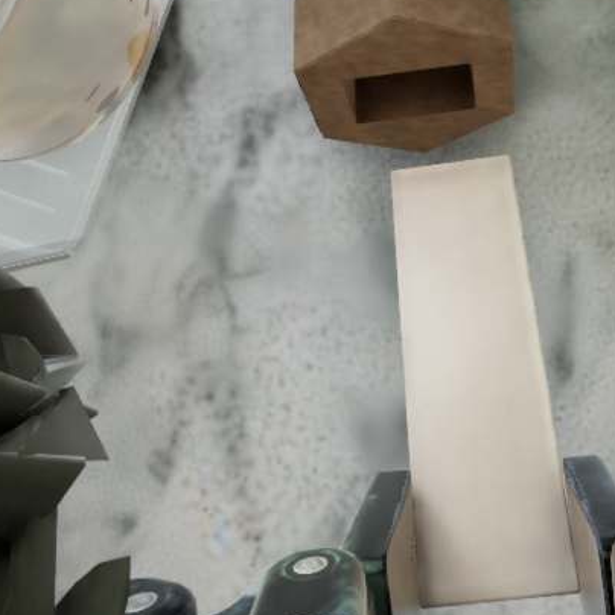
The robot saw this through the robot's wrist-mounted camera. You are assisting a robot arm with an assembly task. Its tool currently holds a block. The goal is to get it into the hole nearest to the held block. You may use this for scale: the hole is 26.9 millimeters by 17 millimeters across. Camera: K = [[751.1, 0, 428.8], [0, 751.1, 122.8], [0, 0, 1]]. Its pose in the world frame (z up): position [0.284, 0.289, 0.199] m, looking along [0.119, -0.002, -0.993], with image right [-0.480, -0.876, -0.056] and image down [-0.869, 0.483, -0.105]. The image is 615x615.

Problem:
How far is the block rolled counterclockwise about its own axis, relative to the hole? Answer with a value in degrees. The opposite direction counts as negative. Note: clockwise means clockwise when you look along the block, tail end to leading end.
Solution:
1
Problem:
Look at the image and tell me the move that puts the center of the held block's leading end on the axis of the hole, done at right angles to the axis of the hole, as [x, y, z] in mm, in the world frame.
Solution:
[6.0, 4.6, 8.0]
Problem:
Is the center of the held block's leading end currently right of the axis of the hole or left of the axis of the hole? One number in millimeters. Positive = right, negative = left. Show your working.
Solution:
Leading end at (453, 177), hole at (411, 95)
Gap along the axis ≈ 16.3 mm
Pushed straight in, it lands at (445, 113)
Its miss has a component of 31.8 px right
Scale that way ≈ 4.59 px/mm
Offset = 31.8 / 4.59 = 6.9 mm
Answer: 6.9
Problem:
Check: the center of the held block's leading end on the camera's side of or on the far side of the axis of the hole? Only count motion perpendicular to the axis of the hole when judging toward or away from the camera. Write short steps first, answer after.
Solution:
Leading end at (453, 177), hole at (411, 95)
Gap along the axis ≈ 16.3 mm
Pushed straight in, it lands at (445, 113)
Its miss has a component of 21.8 px away from the camera
Scale that way ≈ 2.56 px/mm
Offset = 21.8 / 2.56 = 8.5 mm
Answer: far side
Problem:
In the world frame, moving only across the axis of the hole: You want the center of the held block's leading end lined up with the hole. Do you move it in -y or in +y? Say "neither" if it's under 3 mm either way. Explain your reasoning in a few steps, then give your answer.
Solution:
Move right ≈ -6.9 mm, along [-0.39, -0.92, -0.04]
Move away from the camera ≈ -8.5 mm, along [-0.39, 0.21, -0.90]
y: -6.9 × -0.92 + -8.5 × 0.21 = 4.6 mm
Answer: +y
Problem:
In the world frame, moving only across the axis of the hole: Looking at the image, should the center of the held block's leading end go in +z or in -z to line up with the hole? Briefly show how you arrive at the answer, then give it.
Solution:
Move right ≈ -6.9 mm, along [-0.39, -0.92, -0.04]
Move away from the camera ≈ -8.5 mm, along [-0.39, 0.21, -0.90]
z: -6.9 × -0.04 + -8.5 × -0.9 = 7.9 mm
Answer: +z
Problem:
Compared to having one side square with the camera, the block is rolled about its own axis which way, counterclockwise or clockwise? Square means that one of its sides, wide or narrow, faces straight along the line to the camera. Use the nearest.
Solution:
counterclockwise
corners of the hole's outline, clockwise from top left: (341, 80), (472, 62), (476, 108), (356, 124)
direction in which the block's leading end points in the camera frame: [-0.09, -0.85, 0.53]
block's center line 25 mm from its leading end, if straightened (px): (466, 291)
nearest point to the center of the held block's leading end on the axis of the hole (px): (417, 161)
